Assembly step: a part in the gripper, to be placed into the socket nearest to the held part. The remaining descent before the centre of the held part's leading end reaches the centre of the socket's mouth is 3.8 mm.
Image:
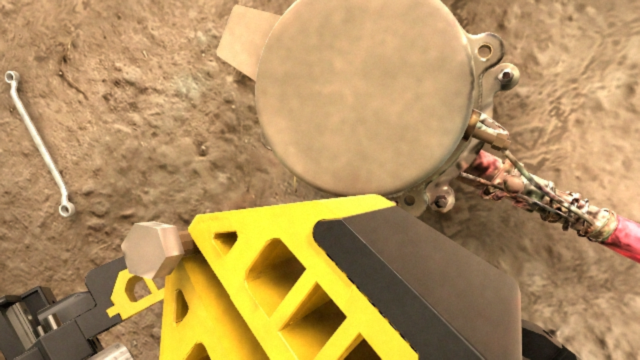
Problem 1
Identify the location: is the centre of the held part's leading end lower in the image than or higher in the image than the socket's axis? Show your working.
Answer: Leading end at [395, 205], socket at [409, 200]
Gap along the axis ≈ 3.8 mm
Pushed straight in, it lands at [396, 204]
Its miss has a component of 4.8 px down in the image
Scale that way ≈ 1.82 px/mm
Offset = 4.8 / 1.82 = 2.6 mm
=> Lower

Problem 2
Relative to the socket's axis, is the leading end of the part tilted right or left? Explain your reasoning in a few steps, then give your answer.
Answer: Leading end at [395, 205]
50 mm back along its center line: [367, 210]
If it were straight, that would be at [382, 222]
The difference has a component of 15.0 px left
At about 2.26 px/mm, that's 15.0 / 2.26 = 6.6 mm
Its back end leans asin(6.6 / 50) = 8° that way, so its leading end points right
=> Right

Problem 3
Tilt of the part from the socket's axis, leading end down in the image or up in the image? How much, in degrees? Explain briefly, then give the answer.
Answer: Leading end at [395, 205]
50 mm back along its center line: [367, 210]
If it were straight, that would be at [382, 222]
The difference has a component of 11.0 px up in the image
At about 2.24 px/mm, that's 11.0 / 2.24 = 4.9 mm
Its back end leans asin(4.9 / 50) = 6° that way, so its leading end points down in the image
=> Down, 6 deg
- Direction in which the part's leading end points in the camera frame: [0.40, 0.01, 0.92]
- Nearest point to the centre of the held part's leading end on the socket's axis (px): [408, 201]
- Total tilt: 10 deg
